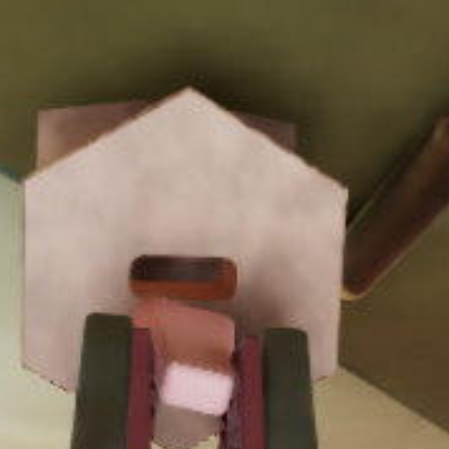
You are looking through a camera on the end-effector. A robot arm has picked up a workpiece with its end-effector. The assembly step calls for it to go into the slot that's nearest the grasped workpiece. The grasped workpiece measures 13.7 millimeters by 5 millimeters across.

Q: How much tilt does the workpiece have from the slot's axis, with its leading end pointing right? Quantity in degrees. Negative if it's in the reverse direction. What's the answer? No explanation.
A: 1

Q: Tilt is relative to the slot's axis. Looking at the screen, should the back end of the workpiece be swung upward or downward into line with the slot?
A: upward

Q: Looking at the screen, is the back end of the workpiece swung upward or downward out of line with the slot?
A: downward

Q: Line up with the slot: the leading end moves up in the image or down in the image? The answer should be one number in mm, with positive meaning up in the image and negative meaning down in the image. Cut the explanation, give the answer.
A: 5.7

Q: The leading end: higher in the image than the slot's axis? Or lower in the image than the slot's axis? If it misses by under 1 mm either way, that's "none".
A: Lower

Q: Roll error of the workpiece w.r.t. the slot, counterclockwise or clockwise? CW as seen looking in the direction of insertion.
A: Clockwise

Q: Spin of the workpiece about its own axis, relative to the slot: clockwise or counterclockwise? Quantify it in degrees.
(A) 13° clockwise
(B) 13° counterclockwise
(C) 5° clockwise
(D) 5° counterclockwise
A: A

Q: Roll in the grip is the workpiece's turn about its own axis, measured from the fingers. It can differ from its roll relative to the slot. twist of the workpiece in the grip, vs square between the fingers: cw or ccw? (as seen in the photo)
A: cw

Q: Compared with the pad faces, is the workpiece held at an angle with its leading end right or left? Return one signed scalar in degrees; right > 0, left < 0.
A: 1
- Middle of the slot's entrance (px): (183, 278)
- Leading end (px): (183, 321)
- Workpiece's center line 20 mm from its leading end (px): (190, 359)
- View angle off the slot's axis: 8°
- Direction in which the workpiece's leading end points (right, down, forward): [-0.03, -0.29, 0.96]

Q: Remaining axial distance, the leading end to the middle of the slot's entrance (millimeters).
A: Unclear when looking along the axis: probably 0 to 8 mm. A look from the side would settle it.
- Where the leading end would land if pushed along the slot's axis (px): (181, 318)
